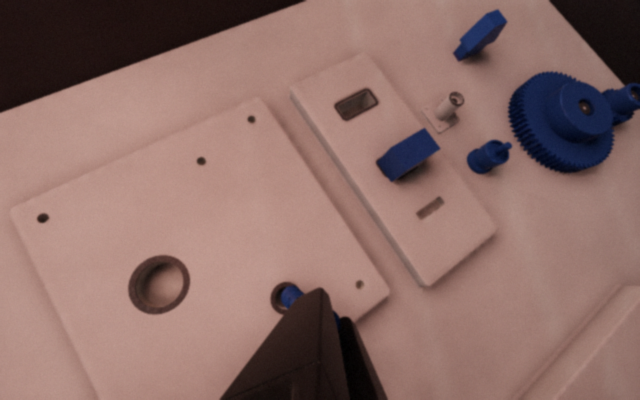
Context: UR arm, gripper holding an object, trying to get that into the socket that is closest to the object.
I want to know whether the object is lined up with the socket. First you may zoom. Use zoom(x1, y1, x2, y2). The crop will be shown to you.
zoom(240, 240, 340, 340)
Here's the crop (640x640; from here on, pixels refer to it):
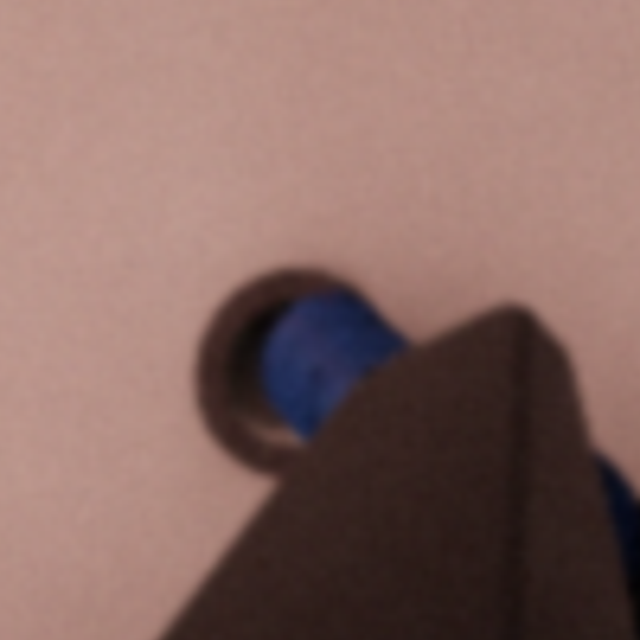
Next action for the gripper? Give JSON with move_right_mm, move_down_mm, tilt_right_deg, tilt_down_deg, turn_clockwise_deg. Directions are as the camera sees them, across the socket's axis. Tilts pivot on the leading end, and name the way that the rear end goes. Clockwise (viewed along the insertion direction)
{"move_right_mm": -1.3, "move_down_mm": 1.3, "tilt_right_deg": -19, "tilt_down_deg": -19, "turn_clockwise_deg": 0}
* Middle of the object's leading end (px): [320, 353]
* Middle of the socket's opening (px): [295, 371]
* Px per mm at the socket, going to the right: 15.8
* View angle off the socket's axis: 4.6°
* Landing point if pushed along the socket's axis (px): [316, 349]
